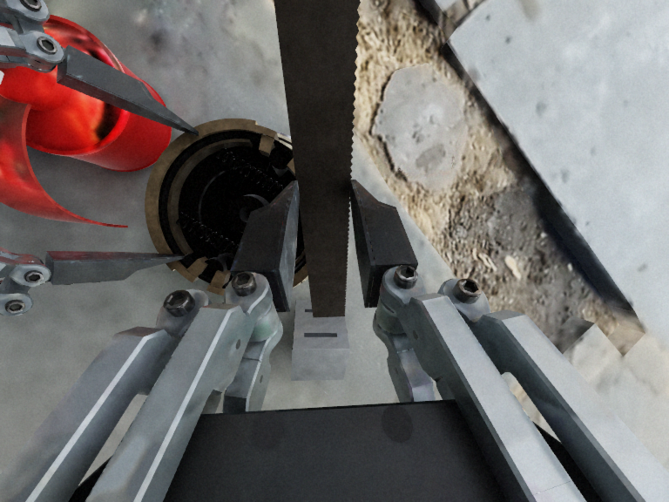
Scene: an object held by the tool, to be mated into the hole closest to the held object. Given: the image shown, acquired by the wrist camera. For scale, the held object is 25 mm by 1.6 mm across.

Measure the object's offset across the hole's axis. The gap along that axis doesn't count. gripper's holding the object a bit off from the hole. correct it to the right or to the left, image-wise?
to the left
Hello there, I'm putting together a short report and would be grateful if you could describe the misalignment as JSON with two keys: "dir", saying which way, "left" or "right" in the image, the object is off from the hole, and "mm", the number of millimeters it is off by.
{"dir": "right", "mm": 4.6}
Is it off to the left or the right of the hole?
right
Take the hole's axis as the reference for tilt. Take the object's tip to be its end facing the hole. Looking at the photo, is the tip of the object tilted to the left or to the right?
To the right.
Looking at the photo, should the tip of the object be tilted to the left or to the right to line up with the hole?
To the left.
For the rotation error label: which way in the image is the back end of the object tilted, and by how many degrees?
Left, 6°
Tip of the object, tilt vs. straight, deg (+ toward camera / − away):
-13°
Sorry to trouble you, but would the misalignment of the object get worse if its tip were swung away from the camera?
Yes
